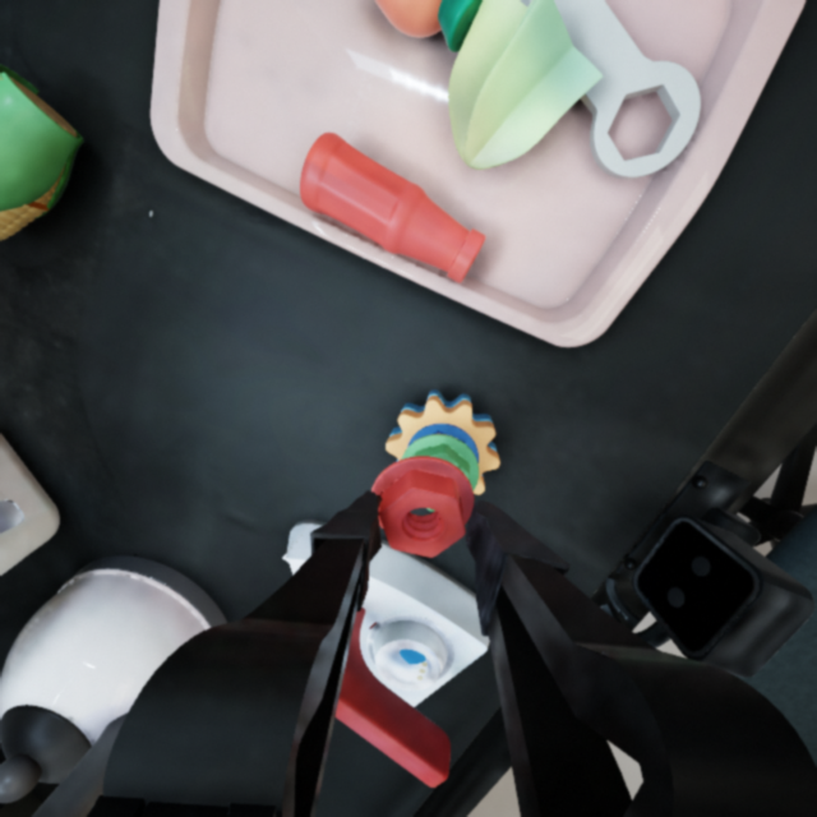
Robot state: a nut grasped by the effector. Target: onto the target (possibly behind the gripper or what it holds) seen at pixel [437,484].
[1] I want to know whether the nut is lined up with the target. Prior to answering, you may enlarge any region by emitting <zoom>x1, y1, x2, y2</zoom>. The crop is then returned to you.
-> <zoom>360, 410, 550, 600</zoom>
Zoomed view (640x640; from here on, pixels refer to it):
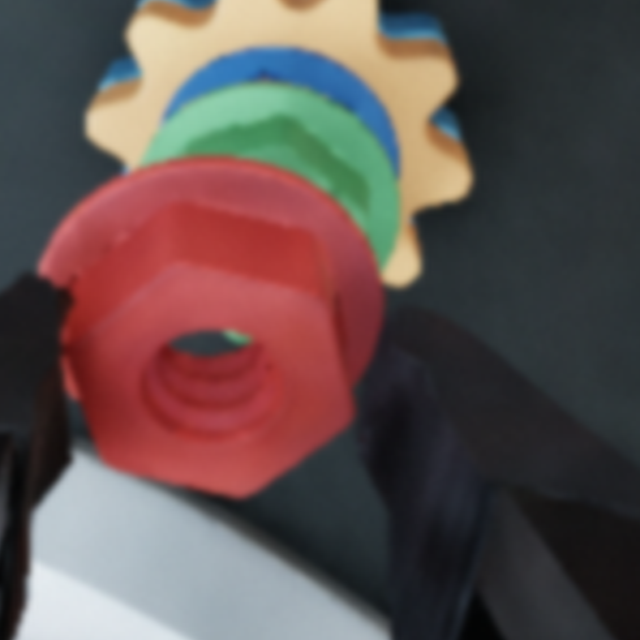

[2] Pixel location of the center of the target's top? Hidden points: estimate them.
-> (261, 249)

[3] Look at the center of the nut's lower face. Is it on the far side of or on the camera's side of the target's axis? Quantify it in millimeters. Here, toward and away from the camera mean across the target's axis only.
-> Camera's side, 7.0 mm

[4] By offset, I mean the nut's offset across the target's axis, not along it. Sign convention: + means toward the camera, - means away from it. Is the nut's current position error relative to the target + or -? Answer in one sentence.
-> The error is +.

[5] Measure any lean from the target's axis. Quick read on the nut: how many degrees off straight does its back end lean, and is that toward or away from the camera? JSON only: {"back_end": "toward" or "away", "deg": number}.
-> {"back_end": "away", "deg": 7}

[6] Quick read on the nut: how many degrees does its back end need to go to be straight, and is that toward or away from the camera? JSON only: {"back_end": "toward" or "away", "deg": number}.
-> {"back_end": "toward", "deg": 7}

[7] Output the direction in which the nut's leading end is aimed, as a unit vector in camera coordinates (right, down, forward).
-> [0.01, -0.40, 0.92]

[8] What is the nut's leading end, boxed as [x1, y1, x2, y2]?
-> [35, 152, 380, 436]

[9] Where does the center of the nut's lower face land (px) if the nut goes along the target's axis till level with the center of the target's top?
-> (228, 190)

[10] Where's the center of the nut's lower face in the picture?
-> (208, 302)

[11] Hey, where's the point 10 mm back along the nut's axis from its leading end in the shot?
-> (211, 369)

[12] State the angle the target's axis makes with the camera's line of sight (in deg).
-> 27°

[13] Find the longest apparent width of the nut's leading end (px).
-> 345 px

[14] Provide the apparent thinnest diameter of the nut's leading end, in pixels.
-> 282 px

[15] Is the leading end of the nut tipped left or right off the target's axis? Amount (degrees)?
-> Left, 7°
